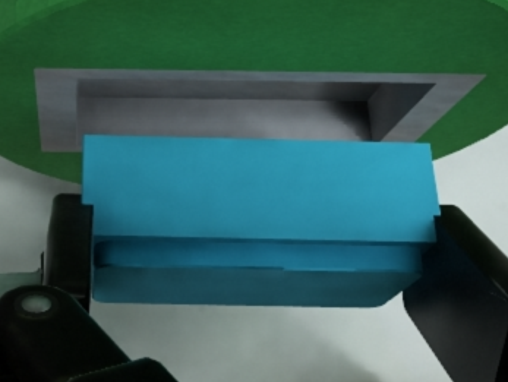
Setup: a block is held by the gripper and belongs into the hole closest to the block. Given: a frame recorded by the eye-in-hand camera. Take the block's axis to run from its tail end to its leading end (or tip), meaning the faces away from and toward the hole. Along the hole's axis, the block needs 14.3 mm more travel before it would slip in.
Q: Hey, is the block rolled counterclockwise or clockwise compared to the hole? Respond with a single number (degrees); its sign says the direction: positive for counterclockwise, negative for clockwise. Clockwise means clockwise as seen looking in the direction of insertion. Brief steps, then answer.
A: Across its leading end, its midline runs from [81, 168] to [400, 175]
Matched to the hole, that would run from [81, 167] to [400, 175]
So it's rolled about 0°
=> 0

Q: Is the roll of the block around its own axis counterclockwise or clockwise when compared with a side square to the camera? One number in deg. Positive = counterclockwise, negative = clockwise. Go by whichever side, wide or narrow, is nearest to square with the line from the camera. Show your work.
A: Across its leading end, its midline runs from [81, 168] to [400, 175]
Square to the camera, that would run from [84, 180] to [408, 163]
So it's rolled about 11° clockwise
=> -11

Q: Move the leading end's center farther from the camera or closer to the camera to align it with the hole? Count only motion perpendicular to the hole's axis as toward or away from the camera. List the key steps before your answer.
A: Leading end at [241, 171], hole at [240, 117]
Gap along the axis ≈ 14.3 mm
Pushed straight in, it lands at [238, 105]
Its miss has a component of 11.8 px closer to the camera
Scale that way ≈ 1.8 px/mm
Offset = 11.8 / 1.8 = 6.6 mm
=> farther

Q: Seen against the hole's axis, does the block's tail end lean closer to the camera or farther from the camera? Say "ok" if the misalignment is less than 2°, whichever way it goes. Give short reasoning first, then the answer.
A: If it were straight, the block would be seen about 72° from end-on
It's seen about 68° from end-on
Its tail end leans 72 - 68 = 4° closer to the camera, so its leading end points farther from the camera
=> closer

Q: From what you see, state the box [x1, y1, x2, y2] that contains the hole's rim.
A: [75, 78, 436, 148]

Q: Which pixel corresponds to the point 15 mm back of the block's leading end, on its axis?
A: [246, 244]

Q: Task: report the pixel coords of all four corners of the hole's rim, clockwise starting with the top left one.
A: [76, 78], [436, 83], [373, 148], [75, 145]

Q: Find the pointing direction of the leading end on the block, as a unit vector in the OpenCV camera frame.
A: [0.01, -0.91, 0.41]

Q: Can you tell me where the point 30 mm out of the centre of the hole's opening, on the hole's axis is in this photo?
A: [248, 256]

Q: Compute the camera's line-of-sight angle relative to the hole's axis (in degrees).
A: 68

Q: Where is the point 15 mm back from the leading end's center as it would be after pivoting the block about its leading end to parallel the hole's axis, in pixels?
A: [246, 245]
